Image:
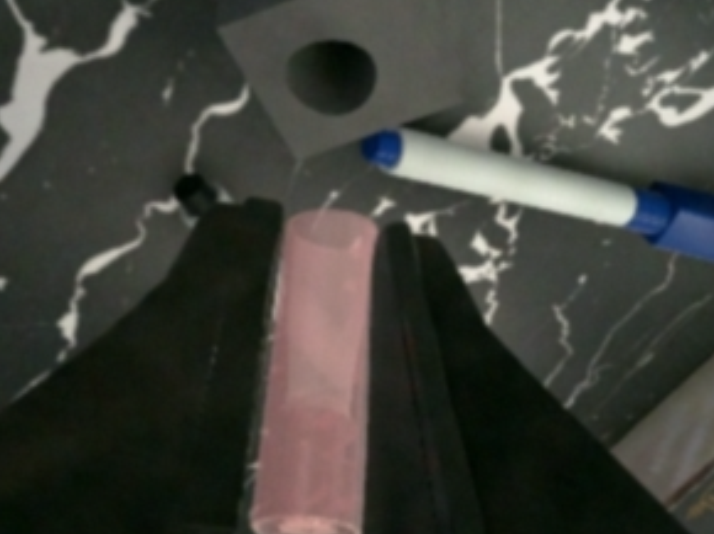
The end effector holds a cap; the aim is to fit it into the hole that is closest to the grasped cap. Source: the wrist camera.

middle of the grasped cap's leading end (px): (333, 229)
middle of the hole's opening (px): (331, 77)
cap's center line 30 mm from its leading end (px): (313, 459)
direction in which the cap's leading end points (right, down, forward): [0.08, -0.84, 0.54]
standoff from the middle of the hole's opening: 34 mm
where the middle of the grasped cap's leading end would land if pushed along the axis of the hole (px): (342, 79)

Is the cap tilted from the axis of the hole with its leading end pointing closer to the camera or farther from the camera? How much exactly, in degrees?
closer, 22°

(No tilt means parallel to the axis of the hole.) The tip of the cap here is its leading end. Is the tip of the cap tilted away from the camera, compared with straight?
No

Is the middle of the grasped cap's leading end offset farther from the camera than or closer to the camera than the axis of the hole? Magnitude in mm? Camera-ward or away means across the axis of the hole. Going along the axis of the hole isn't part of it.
0 mm

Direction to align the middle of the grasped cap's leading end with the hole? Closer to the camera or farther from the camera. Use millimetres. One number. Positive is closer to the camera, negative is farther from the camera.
0

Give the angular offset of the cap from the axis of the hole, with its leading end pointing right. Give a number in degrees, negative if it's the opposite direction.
1

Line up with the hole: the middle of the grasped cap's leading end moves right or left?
left

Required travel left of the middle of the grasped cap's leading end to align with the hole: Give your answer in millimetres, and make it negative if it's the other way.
2
